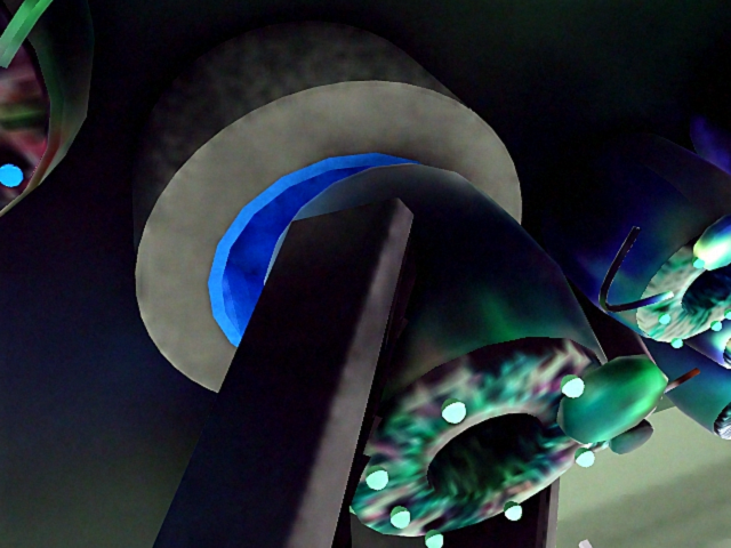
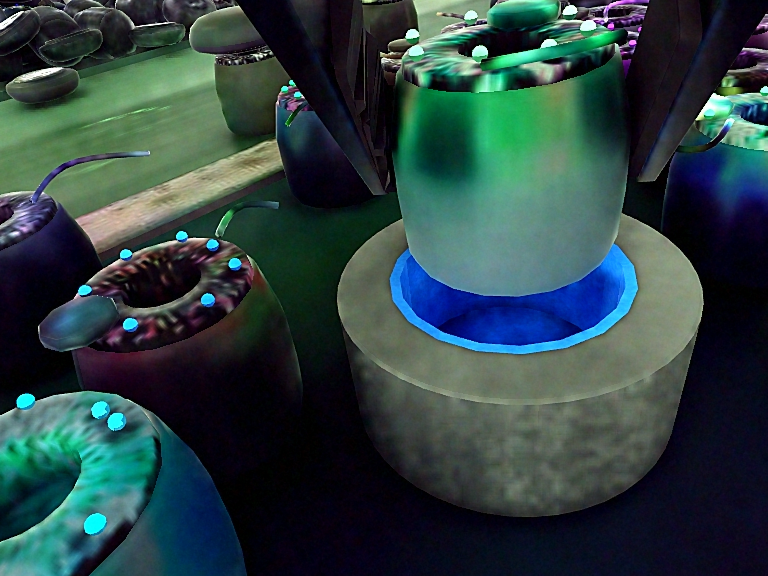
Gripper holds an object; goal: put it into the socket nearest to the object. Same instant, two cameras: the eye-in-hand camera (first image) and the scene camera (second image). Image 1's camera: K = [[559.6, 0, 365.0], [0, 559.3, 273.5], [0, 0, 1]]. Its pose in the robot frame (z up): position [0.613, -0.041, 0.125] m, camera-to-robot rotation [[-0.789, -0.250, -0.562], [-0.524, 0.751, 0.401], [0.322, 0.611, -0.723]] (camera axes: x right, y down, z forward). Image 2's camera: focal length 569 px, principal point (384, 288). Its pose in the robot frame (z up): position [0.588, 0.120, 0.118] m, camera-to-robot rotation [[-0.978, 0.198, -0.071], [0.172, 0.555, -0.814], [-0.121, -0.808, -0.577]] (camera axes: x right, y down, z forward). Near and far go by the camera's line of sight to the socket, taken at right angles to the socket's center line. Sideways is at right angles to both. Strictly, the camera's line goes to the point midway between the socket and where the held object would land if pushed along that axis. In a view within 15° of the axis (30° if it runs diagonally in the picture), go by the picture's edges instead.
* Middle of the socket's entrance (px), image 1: (347, 276)
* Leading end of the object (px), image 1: (382, 267)
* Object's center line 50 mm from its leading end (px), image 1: (497, 476)
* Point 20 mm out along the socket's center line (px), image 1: (378, 340)
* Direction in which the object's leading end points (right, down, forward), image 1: [-0.30, -0.60, 0.74]
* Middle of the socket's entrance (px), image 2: (508, 272)
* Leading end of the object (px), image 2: (507, 239)
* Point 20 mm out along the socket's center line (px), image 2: (508, 199)
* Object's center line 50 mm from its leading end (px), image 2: (503, 26)
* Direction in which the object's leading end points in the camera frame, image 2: [0.14, 0.80, 0.58]
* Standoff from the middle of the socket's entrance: 4.7 mm
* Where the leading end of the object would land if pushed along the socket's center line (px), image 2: (507, 255)
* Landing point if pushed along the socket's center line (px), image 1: (374, 253)
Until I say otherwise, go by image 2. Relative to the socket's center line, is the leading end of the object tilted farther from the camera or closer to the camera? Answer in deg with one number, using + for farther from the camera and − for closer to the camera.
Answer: 0
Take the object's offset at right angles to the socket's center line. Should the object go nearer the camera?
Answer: Yes
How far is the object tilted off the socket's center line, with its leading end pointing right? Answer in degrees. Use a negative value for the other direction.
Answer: +1
